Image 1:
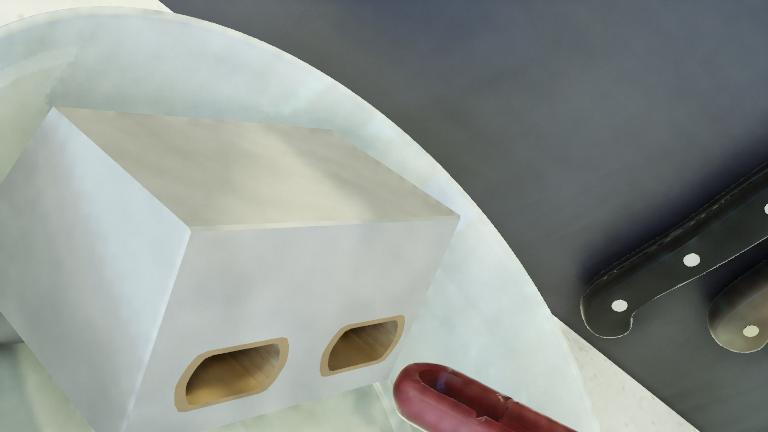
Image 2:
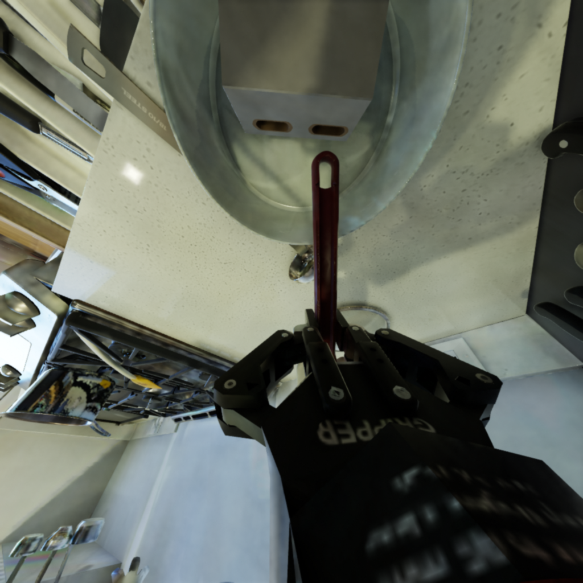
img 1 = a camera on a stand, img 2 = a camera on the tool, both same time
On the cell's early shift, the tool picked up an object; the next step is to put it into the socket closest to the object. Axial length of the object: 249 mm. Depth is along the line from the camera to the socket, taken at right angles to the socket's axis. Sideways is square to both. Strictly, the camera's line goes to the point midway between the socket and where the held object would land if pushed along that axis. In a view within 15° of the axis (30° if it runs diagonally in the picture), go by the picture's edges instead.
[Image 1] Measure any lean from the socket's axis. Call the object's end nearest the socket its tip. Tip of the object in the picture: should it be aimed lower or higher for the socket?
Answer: higher
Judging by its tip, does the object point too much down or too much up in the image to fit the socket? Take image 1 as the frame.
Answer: down
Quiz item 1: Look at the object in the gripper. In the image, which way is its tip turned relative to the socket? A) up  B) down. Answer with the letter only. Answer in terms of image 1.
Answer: B
